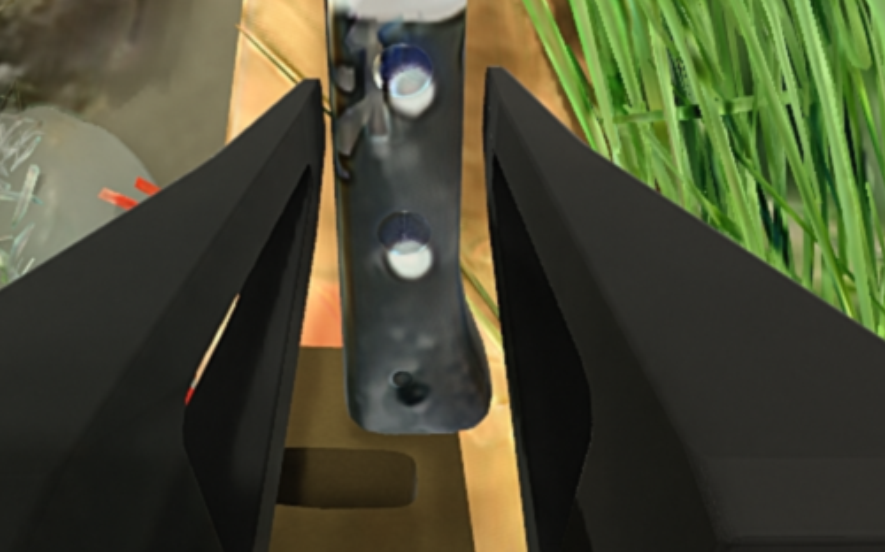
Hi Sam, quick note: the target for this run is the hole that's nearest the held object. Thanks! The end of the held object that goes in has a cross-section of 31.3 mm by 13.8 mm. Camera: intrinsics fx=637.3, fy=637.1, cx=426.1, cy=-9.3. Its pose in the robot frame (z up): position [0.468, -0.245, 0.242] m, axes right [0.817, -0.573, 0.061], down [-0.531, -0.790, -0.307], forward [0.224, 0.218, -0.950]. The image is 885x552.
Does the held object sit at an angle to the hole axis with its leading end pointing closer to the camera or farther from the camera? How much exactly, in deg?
14 degrees farther
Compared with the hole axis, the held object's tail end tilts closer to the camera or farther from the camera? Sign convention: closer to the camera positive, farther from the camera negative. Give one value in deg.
+14
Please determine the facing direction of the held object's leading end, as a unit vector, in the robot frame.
[-0.51, -0.62, -0.61]
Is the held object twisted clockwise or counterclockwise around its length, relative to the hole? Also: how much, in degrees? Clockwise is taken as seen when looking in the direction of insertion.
1 degree clockwise
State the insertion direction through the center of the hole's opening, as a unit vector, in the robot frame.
[-0.58, -0.72, -0.39]
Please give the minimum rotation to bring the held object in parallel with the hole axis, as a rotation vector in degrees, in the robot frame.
[-11, 9, 0]
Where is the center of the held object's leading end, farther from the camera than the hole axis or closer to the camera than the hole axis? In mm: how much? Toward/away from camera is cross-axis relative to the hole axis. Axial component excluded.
0.6 mm closer
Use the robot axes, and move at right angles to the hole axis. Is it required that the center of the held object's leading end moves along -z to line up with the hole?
yes
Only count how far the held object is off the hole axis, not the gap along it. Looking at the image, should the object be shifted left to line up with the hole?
Yes
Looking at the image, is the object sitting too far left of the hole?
No
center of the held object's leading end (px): (408, 417)
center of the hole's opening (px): (340, 477)
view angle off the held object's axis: 37 degrees
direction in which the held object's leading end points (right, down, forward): [-0.10, 0.94, 0.33]
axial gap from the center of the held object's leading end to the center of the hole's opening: 15.1 mm
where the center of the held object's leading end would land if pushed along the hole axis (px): (402, 483)
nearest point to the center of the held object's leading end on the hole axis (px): (345, 410)
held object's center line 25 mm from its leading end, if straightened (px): (418, 304)
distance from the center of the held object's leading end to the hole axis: 13.1 mm
